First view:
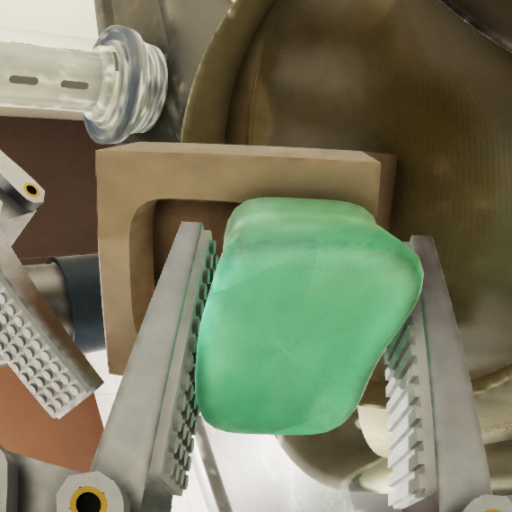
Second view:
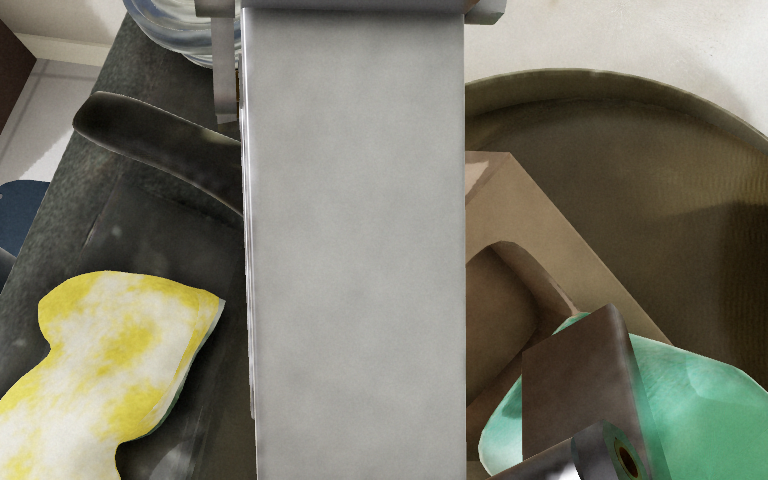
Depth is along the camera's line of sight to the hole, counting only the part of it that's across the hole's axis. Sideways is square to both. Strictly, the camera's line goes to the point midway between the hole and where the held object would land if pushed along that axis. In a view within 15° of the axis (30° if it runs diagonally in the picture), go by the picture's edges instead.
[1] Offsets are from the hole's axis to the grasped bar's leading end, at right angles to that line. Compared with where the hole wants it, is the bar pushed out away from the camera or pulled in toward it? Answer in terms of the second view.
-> Pushed out
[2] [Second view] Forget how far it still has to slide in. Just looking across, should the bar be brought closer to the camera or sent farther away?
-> closer
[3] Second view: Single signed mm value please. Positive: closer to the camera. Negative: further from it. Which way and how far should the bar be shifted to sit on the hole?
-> 27
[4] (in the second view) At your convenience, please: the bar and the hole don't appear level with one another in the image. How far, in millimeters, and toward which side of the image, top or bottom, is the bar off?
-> Toward the bottom, 3 mm
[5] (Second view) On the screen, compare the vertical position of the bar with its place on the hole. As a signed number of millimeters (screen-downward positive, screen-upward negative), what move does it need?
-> -3 mm
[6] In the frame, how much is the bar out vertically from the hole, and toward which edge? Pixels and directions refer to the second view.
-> 3 mm, toward the bottom edge
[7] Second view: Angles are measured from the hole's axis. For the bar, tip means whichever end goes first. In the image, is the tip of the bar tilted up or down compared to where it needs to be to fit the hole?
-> down
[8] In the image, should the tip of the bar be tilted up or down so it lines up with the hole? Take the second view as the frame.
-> up
